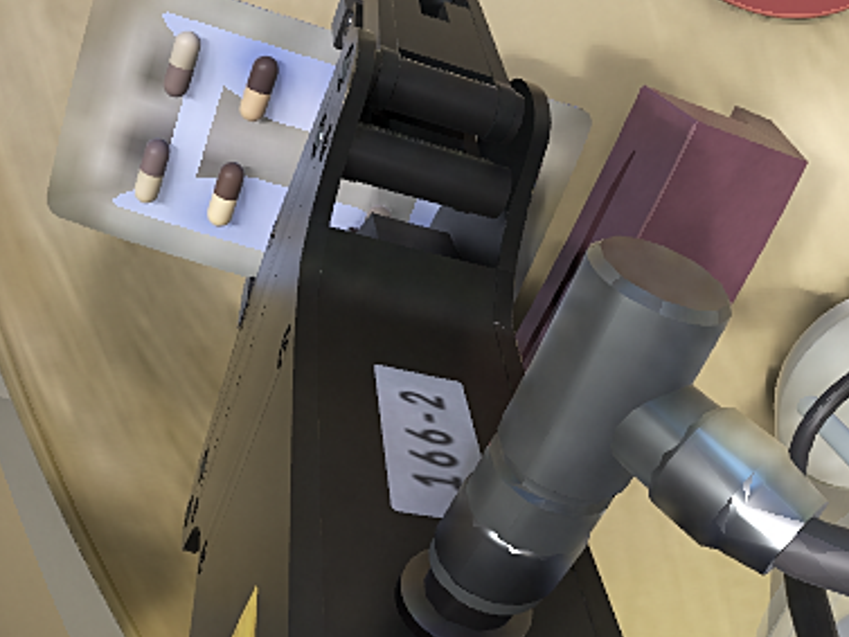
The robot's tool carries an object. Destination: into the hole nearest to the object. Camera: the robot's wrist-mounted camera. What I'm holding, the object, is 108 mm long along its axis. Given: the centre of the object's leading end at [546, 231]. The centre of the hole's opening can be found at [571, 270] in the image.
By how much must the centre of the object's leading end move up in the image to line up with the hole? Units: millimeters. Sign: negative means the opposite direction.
-6.9
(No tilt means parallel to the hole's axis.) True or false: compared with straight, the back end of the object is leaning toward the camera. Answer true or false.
false
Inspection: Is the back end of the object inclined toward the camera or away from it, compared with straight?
The back end is inclined 7.0° away from the camera.
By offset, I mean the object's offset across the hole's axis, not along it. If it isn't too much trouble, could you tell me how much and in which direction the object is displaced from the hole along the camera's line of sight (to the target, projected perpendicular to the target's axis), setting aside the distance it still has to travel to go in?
9.6 mm away from the camera
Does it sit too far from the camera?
Yes.
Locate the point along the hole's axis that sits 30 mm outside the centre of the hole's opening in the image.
[449, 239]
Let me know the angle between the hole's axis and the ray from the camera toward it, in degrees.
56.9
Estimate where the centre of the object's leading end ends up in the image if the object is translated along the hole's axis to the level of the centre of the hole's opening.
[557, 234]
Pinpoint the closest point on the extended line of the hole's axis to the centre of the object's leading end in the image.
[560, 267]
